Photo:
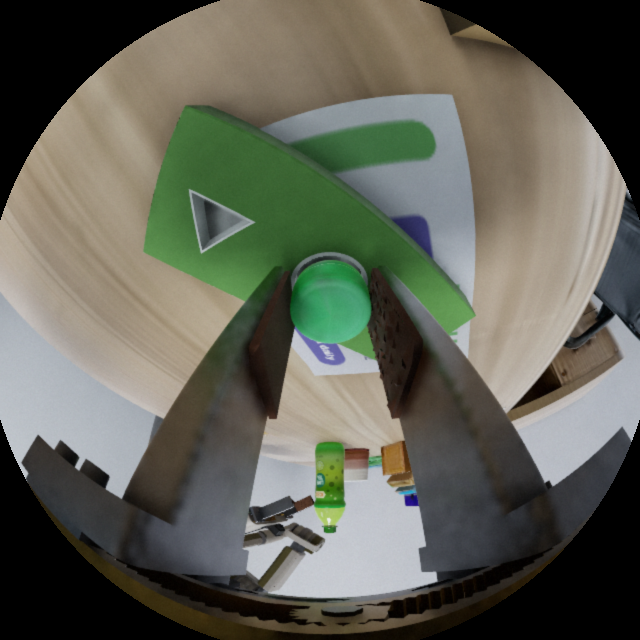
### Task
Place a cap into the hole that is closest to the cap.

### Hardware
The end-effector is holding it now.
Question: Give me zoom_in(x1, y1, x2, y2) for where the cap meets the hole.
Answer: zoom_in(250, 200, 410, 360)
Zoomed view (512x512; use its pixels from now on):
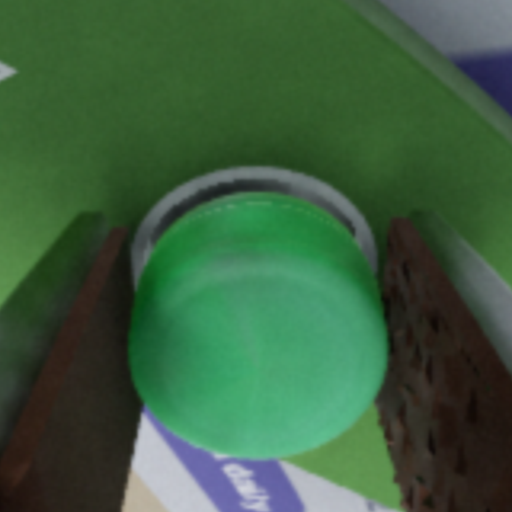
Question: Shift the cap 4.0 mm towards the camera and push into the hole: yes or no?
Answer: No. That move goes the wrong way. Swing the cap's rear end 11 degrees away from the camera, pivoting on its leading end. Shift the cap 4.0 mm away from the camera. Then push it straight in.
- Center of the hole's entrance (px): (253, 271)
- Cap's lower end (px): (257, 297)
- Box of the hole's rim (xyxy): [143, 179, 363, 348]
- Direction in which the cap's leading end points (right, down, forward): [0.02, -0.62, 0.79]
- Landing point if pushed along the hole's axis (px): (255, 249)
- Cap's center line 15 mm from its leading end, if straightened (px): (259, 386)
